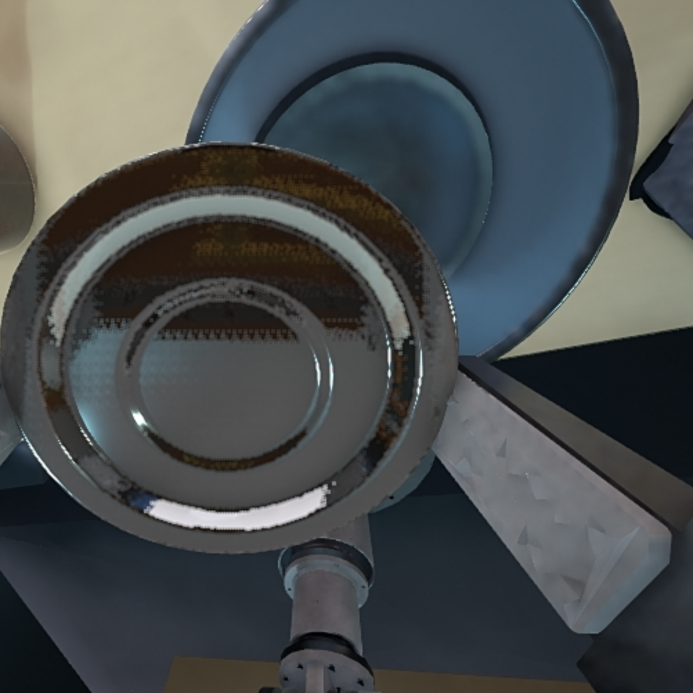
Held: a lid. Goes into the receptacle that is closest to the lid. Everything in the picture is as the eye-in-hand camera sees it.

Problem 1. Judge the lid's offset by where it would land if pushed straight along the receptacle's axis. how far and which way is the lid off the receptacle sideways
22.3 mm left
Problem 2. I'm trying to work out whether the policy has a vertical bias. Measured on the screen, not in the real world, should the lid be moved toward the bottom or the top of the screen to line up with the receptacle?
Top
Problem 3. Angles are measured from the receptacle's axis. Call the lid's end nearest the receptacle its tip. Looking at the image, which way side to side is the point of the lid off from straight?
Left
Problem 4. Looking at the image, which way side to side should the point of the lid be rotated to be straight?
Right
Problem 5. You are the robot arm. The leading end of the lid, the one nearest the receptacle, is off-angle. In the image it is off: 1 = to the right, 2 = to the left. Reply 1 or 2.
2
